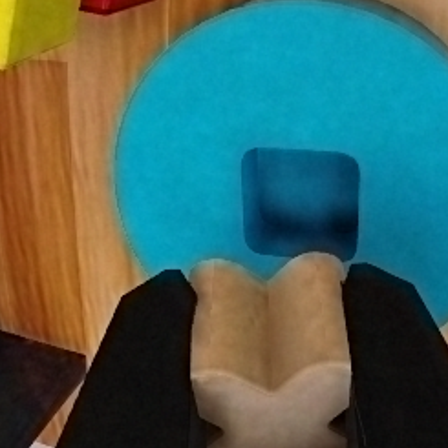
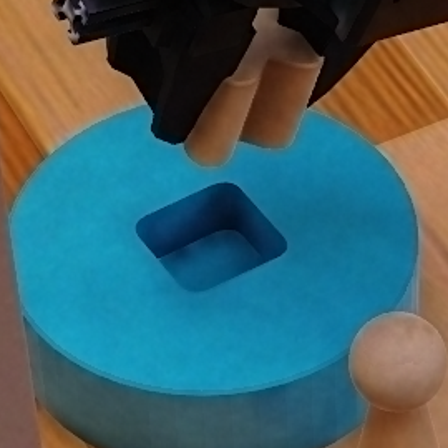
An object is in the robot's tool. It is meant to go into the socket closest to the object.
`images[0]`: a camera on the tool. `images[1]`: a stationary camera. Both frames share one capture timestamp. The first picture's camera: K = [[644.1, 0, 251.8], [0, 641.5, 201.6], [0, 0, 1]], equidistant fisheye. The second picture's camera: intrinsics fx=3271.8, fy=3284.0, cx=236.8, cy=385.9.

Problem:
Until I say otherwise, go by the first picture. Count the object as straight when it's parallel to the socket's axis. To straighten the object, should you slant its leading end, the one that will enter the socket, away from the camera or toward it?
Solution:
away
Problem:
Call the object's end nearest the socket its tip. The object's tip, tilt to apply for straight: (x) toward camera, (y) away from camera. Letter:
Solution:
y
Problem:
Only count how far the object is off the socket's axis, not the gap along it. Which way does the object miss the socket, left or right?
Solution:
right
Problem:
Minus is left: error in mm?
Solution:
2.7 mm
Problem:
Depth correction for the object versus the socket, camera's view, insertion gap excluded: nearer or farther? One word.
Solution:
nearer
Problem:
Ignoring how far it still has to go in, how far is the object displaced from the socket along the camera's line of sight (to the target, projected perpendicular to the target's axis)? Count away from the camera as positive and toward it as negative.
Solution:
+2.5 mm
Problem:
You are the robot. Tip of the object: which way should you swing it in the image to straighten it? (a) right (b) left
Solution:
a
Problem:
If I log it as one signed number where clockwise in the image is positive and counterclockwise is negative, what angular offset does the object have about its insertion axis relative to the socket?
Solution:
-2°
